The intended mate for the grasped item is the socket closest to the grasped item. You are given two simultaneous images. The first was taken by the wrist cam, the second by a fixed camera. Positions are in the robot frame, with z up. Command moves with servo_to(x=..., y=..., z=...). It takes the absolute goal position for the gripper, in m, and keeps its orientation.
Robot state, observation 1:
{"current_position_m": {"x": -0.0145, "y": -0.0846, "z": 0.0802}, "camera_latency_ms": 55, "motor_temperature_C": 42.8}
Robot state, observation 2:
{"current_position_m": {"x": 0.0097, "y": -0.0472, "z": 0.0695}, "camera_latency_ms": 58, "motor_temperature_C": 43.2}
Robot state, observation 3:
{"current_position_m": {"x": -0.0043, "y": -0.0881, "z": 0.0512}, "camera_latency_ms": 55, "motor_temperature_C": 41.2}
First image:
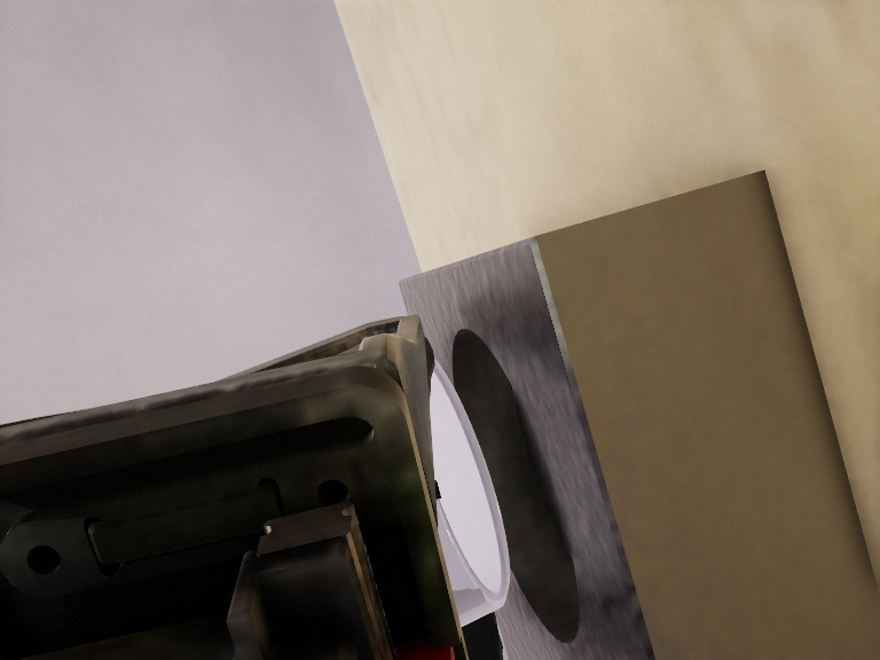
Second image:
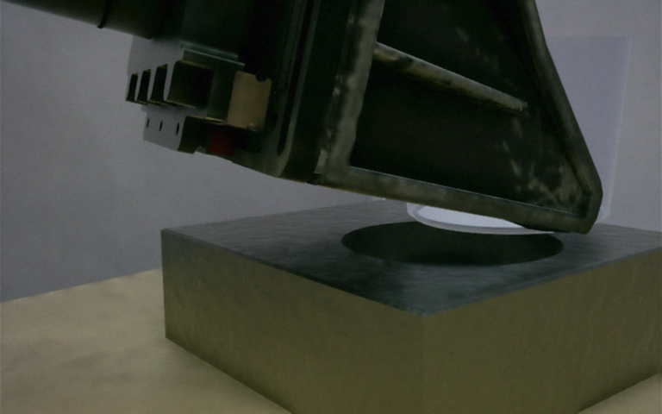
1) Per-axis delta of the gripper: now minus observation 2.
{"x": -0.0140, "y": -0.0409, "z": -0.0183}

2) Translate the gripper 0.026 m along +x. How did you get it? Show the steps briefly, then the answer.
Now at {"x": -0.0043, "y": -0.0881, "z": 0.0512}
Move by {"x": 0.0260, "y": 0.0000, "z": 0.0000}
x: -0.0043 + 0.0260 = 0.0217
y: -0.0881 + 0.0000 = -0.0881
z: 0.0512 + 0.0000 = 0.0512
Answer: servo_to(x=0.0217, y=-0.0881, z=0.0512)
